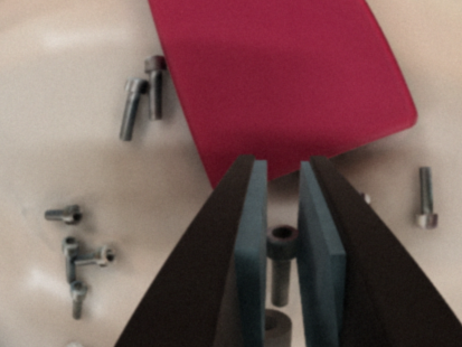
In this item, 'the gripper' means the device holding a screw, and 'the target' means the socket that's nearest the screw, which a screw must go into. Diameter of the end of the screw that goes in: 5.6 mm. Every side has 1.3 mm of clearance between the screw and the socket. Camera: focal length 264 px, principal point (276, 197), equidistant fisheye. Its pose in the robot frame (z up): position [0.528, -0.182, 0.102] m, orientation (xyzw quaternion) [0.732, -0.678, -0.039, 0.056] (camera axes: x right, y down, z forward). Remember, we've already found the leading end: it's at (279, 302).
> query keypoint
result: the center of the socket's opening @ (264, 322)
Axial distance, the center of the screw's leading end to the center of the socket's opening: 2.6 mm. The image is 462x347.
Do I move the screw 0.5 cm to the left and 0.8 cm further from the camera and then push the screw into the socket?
Not yet. That move goes the wrong way. Tilt the screw's rear end 16 degrees further from the camera, pivoting on its leading end. Move the screw 0.5 cm to the left and 0.8 cm nearer to the camera. Then guide it straight in.

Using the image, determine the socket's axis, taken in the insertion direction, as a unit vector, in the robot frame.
[-1.00, -0.06, 0.00]

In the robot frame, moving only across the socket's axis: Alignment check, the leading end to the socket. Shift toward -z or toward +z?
+z

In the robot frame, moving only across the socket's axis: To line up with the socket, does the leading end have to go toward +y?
yes

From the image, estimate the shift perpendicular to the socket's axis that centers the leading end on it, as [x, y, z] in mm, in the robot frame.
[-0.3, 4.7, 7.9]
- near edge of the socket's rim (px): (263, 330)
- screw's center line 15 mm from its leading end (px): (281, 265)
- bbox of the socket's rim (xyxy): [250, 315, 278, 330]
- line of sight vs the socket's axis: 55 degrees
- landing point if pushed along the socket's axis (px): (279, 308)
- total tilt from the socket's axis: 16 degrees
